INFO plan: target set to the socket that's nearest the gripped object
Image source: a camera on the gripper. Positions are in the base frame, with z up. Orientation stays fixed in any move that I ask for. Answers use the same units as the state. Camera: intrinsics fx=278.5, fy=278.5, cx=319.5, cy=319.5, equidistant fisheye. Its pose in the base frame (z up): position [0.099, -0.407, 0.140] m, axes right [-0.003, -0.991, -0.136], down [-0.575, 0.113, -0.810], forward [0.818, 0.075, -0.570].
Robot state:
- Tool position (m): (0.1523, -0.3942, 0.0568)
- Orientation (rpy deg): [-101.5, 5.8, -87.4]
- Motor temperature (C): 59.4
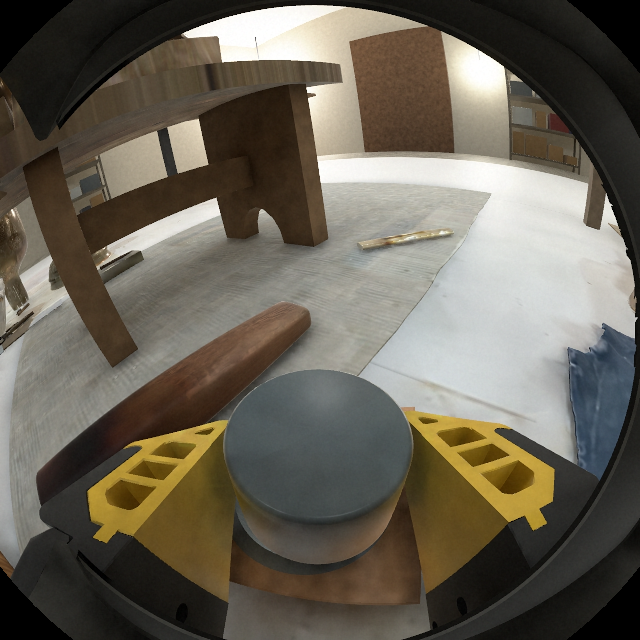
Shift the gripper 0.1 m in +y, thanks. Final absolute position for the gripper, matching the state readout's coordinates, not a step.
(0.1523, -0.2942, 0.0568)

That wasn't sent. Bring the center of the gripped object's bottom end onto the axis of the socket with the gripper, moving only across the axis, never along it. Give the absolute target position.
(0.1556, -0.3880, 0.0568)
